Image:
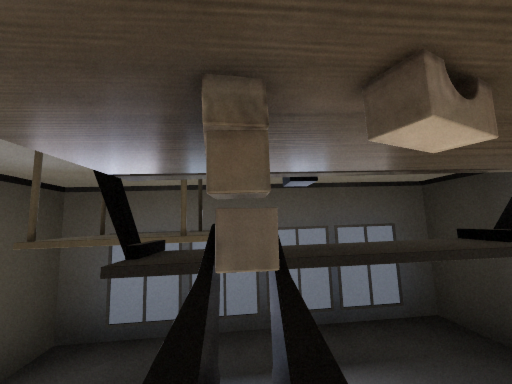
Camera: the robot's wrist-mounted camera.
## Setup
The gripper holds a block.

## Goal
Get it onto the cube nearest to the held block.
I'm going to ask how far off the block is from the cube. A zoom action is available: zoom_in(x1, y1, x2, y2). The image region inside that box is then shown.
zoom_in(180, 160, 320, 300)
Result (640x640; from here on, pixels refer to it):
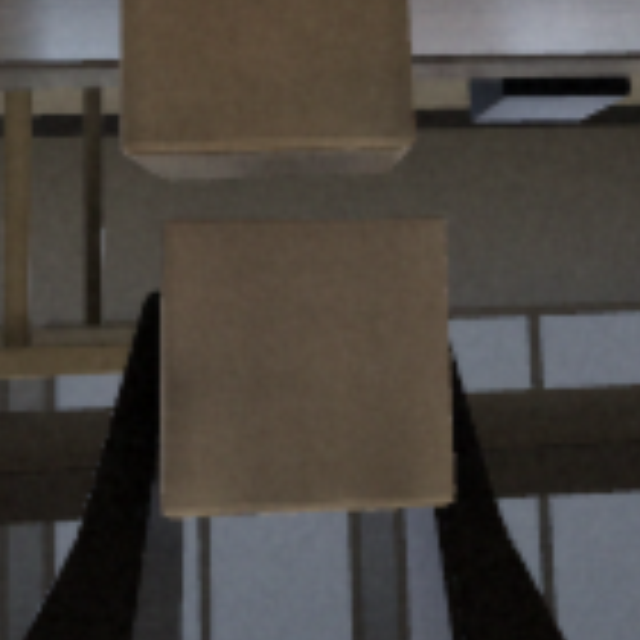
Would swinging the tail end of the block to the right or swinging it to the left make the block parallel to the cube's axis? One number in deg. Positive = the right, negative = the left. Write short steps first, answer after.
Leading end at x=293, y=225
20 mm back along its center line: x=294, y=403
If it were straight, that would be at x=298, y=403
The difference has a component of 3.5 px to the left
At about 8.92 px/mm, that's 3.5 / 8.92 = 0.4 mm
Its tail end leans asin(0.4 / 20) = 1° that way, so its leading end points to the right
Answer: 1
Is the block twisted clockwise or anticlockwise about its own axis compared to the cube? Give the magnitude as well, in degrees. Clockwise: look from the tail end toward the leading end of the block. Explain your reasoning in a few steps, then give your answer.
Across its leading end, its midline runs from x=164, y=226 to x=418, y=224
Matched to the cube, that would run from x=165, y=226 to x=420, y=224
So it's rolled about 5° clockwise
Answer: Clockwise, 5°
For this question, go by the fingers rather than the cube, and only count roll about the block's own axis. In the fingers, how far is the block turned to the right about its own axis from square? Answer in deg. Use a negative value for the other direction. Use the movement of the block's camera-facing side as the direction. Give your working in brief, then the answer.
Across its leading end, its midline runs from x=164, y=226 to x=418, y=224
Square in the fingers, that would run from x=165, y=226 to x=420, y=224
So it's rolled about 6° to the right
Answer: 6
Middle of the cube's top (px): x=272, y=167
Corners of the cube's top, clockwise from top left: x=118, y=154, x=419, y=146, x=391, y=176, x=156, y=183
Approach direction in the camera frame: [-0.03, -0.99, 0.13]
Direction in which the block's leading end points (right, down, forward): [-0.01, -0.99, 0.13]
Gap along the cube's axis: 6.4 mm
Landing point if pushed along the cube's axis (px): x=292, y=170
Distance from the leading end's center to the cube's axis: 4.7 mm
